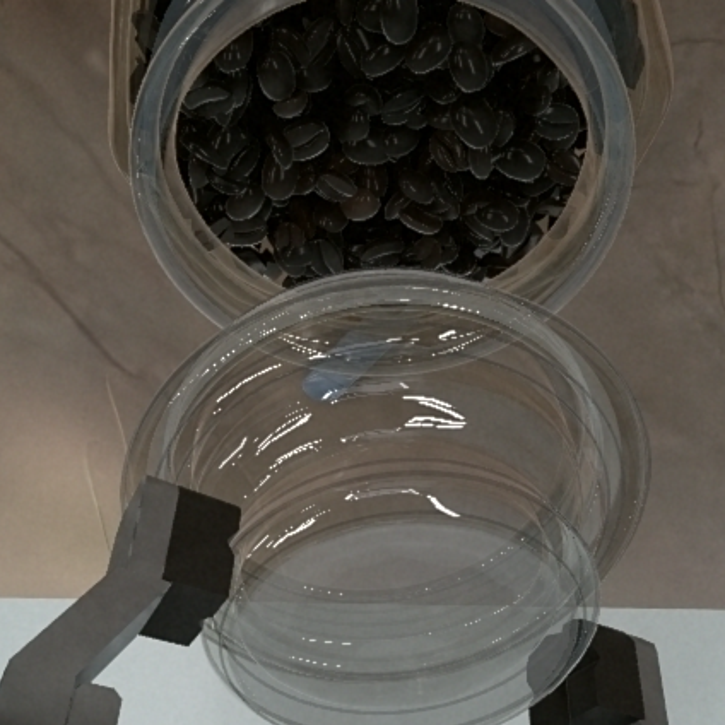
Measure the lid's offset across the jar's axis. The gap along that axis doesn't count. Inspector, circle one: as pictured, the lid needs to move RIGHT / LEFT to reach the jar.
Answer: Left
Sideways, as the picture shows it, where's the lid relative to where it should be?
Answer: Too far right
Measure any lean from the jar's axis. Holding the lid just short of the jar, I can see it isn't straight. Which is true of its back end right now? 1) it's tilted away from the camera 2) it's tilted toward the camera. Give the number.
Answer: 2
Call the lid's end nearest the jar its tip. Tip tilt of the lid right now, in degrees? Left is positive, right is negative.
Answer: +6°
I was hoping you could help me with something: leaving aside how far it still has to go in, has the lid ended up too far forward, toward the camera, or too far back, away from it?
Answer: back
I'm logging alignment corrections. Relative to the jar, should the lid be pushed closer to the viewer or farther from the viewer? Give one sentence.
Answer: It should be pushed closer to the viewer.
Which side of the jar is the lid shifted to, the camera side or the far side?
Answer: The far side, 24 mm.
